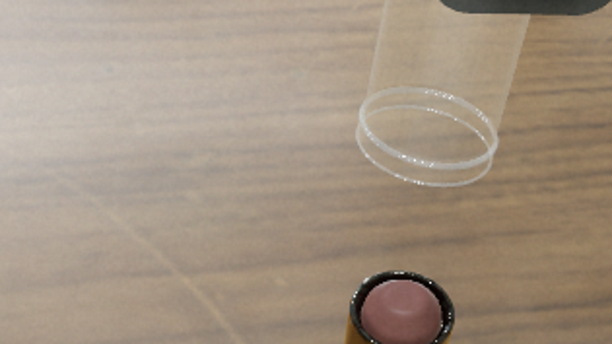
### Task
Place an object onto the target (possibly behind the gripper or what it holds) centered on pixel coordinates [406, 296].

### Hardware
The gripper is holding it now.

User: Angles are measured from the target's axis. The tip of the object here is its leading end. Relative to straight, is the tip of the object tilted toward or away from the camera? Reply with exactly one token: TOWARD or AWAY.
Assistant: TOWARD
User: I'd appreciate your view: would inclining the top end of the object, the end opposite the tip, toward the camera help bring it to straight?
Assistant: Yes
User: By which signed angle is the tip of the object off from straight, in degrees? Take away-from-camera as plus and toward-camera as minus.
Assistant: -9°
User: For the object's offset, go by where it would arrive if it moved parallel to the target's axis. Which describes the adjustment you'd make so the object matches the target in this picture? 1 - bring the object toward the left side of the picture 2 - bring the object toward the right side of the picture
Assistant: 2
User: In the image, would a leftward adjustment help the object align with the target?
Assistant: No
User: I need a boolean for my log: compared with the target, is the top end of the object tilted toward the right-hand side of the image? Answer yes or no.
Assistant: yes
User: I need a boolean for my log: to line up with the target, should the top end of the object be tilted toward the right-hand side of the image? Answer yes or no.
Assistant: no
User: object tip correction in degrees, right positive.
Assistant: 2
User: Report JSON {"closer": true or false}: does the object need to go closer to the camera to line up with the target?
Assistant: {"closer": true}
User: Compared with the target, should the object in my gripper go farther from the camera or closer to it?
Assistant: It should go closer to the camera.
